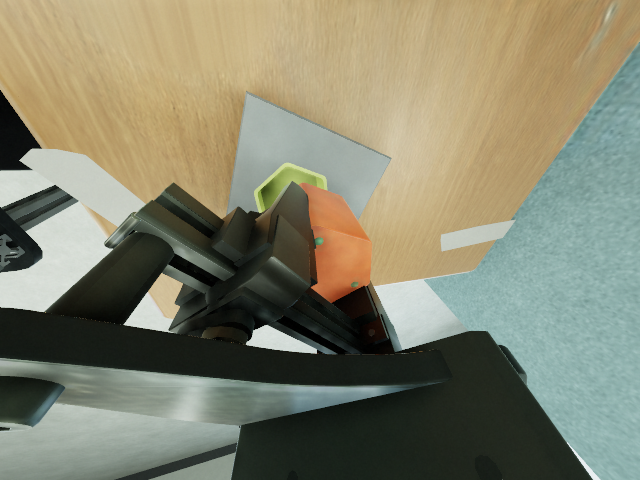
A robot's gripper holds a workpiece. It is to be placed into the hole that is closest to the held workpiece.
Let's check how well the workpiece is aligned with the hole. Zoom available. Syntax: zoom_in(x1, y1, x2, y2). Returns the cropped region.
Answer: zoom_in(220, 130, 410, 320)
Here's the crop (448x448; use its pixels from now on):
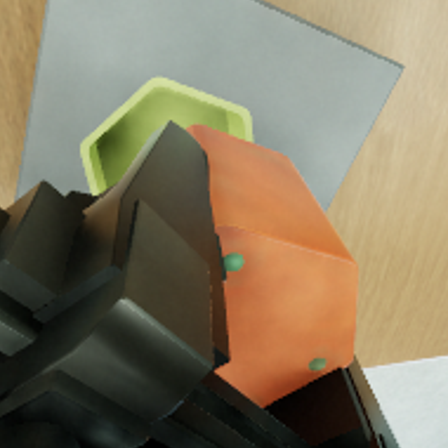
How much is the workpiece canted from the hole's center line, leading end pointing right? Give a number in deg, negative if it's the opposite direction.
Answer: 4
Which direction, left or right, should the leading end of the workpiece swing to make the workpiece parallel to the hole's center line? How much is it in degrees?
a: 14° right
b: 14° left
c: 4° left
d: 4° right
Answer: c
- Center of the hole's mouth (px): (172, 173)
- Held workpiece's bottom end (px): (207, 217)
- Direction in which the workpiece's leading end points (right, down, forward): [-0.16, -0.57, 0.80]
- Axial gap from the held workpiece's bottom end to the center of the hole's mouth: 24.2 mm
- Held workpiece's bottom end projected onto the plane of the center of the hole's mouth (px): (190, 172)
